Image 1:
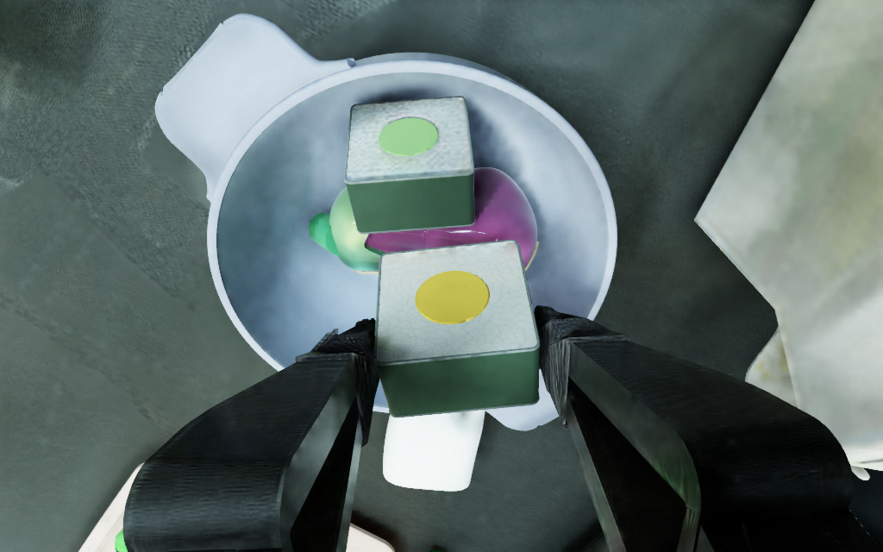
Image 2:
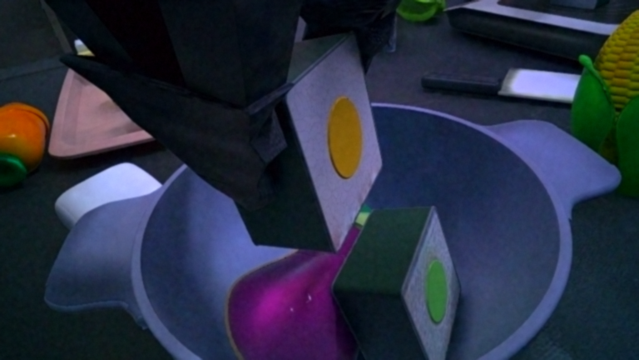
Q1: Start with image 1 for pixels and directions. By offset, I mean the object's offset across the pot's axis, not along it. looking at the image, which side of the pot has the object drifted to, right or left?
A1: right

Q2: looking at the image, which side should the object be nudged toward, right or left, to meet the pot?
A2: left

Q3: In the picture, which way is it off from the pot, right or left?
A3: right

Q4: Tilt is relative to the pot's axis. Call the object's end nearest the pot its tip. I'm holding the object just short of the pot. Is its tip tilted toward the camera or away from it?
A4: Toward the camera.

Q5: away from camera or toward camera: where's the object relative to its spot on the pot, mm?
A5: toward camera, 1.1 mm

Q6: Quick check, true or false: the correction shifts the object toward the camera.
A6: False

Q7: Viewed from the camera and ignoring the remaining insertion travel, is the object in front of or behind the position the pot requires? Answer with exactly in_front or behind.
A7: in_front

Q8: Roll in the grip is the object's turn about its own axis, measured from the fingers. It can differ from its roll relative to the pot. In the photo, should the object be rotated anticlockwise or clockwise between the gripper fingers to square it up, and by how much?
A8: It should be rotated 5° clockwise between the fingers.

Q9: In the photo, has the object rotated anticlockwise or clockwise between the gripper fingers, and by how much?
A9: It has rotated 5° anticlockwise between the fingers.

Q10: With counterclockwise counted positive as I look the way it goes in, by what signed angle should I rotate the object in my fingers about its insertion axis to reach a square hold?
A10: -5°
